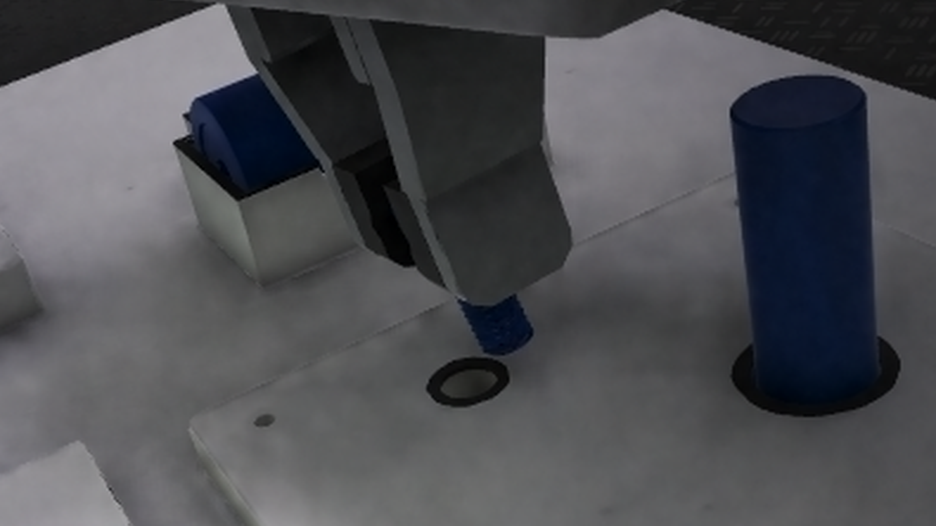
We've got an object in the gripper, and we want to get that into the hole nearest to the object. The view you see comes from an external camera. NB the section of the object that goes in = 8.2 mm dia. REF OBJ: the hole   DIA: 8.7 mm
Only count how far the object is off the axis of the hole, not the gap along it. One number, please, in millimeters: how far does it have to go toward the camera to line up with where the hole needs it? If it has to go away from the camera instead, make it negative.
+2.8 mm
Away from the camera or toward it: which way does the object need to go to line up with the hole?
toward
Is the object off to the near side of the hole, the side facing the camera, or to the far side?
far
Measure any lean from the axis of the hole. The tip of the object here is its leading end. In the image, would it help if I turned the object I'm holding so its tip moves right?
No
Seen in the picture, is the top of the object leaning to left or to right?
left
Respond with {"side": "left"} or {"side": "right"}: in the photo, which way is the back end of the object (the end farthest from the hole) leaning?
{"side": "left"}
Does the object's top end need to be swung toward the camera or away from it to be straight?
The top end needs to be swung toward the camera.
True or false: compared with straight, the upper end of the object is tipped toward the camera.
False
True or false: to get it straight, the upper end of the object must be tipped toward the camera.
True
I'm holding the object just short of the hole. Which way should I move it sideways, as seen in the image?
Left.
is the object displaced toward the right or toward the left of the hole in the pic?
toward the right
